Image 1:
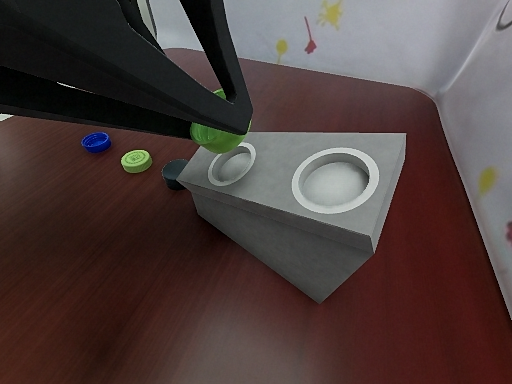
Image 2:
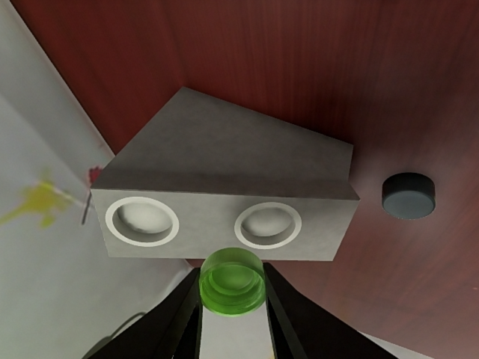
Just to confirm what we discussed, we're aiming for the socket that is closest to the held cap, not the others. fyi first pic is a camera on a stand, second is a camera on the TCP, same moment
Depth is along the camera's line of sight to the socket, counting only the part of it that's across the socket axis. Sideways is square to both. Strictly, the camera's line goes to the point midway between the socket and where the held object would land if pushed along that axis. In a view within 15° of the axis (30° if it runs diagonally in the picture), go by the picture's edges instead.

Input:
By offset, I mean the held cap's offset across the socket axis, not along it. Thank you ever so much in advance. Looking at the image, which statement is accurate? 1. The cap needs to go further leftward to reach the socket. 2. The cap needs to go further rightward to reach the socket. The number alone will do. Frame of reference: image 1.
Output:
1
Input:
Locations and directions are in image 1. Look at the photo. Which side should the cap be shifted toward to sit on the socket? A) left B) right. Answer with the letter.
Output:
A
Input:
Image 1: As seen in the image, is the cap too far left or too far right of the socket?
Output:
Too far right
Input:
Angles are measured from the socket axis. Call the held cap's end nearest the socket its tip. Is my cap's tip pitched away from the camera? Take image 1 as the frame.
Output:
Yes.
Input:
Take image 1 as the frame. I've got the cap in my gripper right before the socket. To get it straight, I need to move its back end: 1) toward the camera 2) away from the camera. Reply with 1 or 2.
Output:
2
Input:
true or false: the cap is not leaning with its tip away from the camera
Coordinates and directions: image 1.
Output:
false
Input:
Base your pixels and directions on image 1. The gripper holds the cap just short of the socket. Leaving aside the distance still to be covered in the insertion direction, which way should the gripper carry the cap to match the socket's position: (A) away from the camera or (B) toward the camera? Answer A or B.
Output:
A
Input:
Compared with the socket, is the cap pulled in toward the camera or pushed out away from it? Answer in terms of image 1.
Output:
Pulled in
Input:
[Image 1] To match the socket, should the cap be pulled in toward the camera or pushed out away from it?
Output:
Pushed out
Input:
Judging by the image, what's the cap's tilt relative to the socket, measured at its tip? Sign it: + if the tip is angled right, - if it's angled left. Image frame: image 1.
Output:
12°
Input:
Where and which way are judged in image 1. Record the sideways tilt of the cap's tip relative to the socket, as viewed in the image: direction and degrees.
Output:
Right, 12°
